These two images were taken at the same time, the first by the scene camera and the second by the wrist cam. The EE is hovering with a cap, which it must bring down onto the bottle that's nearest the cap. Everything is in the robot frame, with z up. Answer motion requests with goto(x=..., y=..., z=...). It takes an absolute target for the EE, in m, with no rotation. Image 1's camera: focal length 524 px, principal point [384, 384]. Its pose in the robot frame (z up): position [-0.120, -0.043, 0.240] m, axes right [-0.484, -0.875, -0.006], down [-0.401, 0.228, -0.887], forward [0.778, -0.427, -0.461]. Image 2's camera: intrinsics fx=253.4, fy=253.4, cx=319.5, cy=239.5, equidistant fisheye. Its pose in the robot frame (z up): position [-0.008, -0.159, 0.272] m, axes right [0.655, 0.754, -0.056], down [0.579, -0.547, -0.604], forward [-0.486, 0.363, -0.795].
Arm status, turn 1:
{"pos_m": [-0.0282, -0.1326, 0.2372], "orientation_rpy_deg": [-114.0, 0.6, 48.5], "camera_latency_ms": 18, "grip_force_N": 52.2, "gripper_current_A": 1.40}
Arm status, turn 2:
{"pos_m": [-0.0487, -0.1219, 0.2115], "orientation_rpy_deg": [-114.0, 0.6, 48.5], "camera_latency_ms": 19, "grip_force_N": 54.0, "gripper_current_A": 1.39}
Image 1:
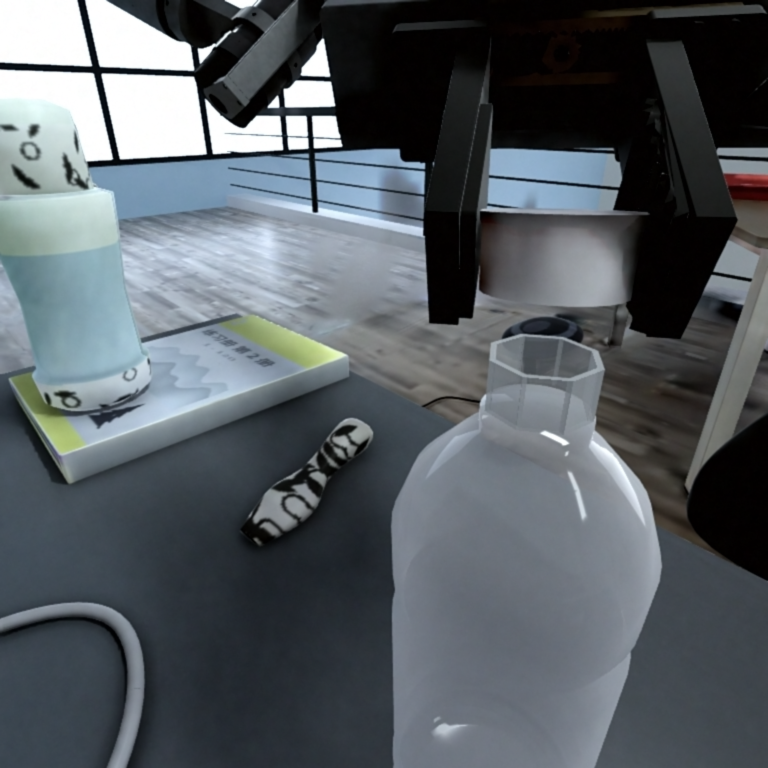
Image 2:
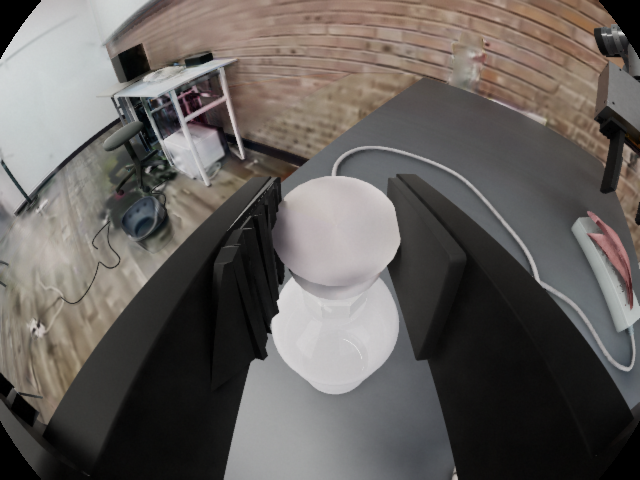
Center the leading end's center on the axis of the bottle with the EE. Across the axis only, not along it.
goto(x=-0.0490, y=-0.1221, z=0.2115)
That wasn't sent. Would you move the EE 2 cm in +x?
goto(x=-0.0287, y=-0.1219, z=0.2115)
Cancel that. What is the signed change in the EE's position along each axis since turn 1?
[-0.0205, 0.0107, -0.0257]
